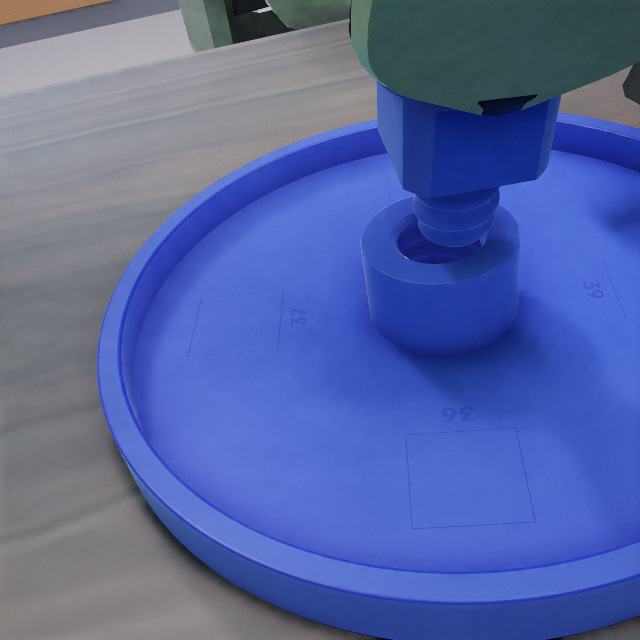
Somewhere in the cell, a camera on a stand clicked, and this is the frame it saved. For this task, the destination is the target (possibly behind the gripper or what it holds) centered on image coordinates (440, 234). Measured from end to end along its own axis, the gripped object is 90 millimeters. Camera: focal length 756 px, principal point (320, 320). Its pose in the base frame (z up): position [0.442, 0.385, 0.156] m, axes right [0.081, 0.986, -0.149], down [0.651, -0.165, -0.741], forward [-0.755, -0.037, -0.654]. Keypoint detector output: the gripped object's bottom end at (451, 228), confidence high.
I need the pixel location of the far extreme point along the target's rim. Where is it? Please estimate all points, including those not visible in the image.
(439, 207)
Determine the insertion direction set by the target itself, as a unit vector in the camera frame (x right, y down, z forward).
[0.15, 0.74, 0.65]
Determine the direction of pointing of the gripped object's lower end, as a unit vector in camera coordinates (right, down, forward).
[0.07, 0.68, 0.73]
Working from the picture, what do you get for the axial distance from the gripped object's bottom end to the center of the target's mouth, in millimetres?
3.8 mm
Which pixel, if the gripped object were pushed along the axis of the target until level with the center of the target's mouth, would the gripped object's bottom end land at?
(452, 239)
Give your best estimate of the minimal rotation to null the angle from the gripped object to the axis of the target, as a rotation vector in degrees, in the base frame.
[4, -6, 0]
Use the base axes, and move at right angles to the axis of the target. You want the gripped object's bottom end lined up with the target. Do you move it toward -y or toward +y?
-y
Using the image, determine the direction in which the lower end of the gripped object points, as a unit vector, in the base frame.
[-0.11, -0.07, -0.99]
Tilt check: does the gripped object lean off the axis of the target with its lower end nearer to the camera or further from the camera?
Further
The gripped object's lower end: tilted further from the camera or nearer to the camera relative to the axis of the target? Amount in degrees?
Further, 6°
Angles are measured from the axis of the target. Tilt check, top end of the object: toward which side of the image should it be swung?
Left
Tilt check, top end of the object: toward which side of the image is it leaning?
Right
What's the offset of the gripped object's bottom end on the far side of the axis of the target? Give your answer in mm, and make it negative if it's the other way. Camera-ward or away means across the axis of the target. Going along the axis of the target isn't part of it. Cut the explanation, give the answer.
-3.0
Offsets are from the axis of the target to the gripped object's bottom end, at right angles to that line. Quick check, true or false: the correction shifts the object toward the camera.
False
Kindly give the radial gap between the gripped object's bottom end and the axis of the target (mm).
4.4 mm
